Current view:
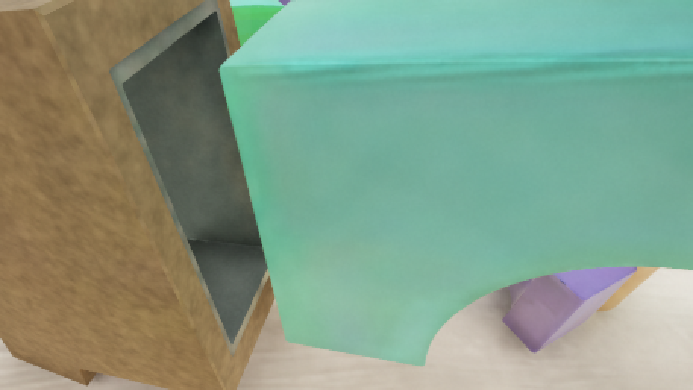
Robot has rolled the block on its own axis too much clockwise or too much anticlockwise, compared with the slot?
clockwise

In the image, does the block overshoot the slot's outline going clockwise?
Yes.

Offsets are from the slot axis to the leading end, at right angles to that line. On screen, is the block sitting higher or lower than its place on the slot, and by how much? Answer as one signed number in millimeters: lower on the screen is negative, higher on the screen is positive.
+3 mm
